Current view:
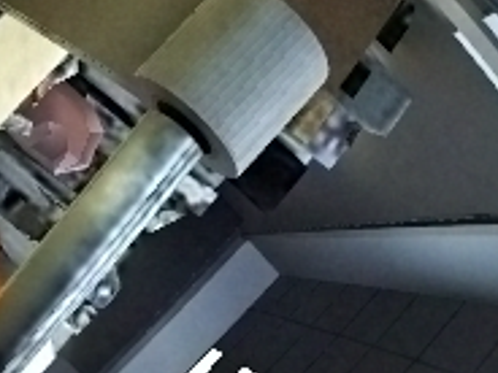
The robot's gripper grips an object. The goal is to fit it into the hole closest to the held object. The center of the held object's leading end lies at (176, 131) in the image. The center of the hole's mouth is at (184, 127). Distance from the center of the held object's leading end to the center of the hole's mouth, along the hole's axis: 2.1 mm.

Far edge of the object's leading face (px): (170, 137)
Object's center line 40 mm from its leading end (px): (3, 337)
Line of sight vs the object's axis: 76.8°
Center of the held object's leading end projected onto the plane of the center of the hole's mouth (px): (185, 122)
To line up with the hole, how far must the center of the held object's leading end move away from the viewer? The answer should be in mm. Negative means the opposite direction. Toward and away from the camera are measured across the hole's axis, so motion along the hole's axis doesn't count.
+3
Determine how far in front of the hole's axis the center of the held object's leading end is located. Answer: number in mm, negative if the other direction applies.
+3
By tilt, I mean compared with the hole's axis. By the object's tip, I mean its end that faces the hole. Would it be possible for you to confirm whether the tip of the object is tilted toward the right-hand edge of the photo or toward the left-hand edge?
It is tilted toward the left-hand edge.
